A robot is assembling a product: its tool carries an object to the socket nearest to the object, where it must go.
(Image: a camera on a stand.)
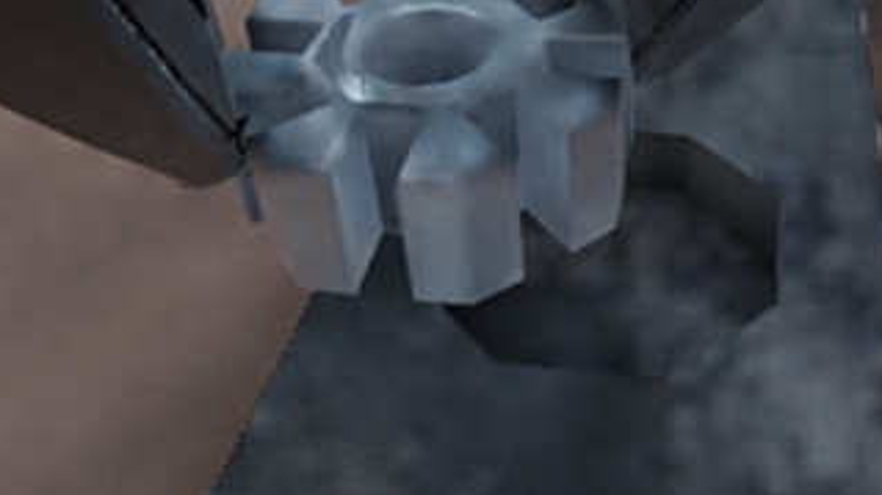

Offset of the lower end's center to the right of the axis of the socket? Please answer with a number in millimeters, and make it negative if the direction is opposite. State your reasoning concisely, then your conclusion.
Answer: Lower end at x=441, y=164, socket at x=603, y=233
Gap along the axis ≈ 9.5 mm
Pushed straight in, it lands at x=453, y=251
Its miss has a component of 151.2 px to the left
Scale that way ≈ 11.36 px/mm
Offset = 151.2 / 11.36 = 13.3 mm
So: -13.3

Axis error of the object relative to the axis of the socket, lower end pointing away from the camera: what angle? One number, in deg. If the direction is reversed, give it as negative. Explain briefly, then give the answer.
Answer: Lower end at x=441, y=164
10 mm back along its center line: x=428, y=64
If it were straight, that would be at x=427, y=61
The difference has a component of 3.1 px nearer to the camera
At about 6.84 px/mm, that's 3.1 / 6.84 = 0.5 mm
Its back end leans asin(0.5 / 10) = 3° that way, so its lower end points further from the camera
So: 3

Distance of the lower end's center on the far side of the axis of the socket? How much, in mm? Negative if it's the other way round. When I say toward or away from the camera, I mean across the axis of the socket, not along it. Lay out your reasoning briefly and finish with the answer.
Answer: Lower end at x=441, y=164, socket at x=603, y=233
Gap along the axis ≈ 9.5 mm
Pushed straight in, it lands at x=453, y=251
Its miss has a component of 4.2 px nearer to the camera
Scale that way ≈ 7.54 px/mm
Offset = 4.2 / 7.54 = 0.6 mm
So: -0.6
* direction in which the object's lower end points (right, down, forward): [0.00, 0.80, 0.60]
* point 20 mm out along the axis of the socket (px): x=598, y=40
